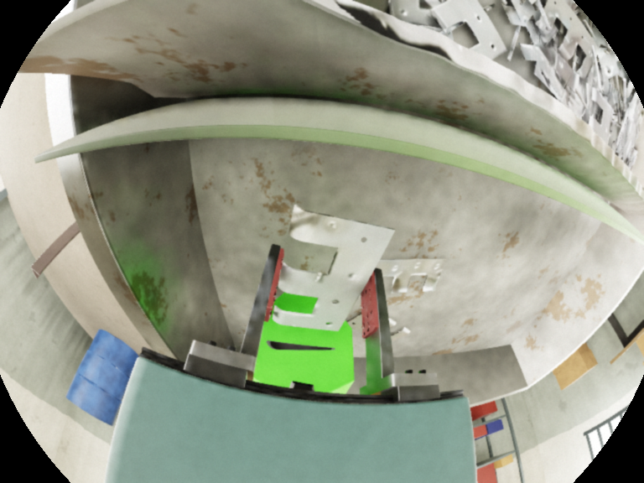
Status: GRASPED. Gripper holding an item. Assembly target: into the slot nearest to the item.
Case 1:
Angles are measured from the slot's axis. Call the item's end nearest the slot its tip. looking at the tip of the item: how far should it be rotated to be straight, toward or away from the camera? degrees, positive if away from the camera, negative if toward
-2°
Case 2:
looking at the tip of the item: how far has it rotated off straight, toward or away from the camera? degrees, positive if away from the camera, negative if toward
+2°
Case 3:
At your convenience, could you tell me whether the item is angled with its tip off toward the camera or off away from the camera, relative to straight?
Away
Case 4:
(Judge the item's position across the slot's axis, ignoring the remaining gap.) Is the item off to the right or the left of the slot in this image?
The right
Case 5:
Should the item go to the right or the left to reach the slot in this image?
The left
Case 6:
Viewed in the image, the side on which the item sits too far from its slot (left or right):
Right
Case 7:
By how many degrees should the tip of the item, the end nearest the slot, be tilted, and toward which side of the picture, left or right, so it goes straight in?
8° to the right
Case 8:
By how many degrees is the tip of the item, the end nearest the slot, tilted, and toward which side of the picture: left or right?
8° to the left
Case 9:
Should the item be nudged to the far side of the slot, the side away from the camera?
No
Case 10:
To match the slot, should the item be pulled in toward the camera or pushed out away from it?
Pulled in
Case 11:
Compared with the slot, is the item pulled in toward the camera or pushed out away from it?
Pushed out
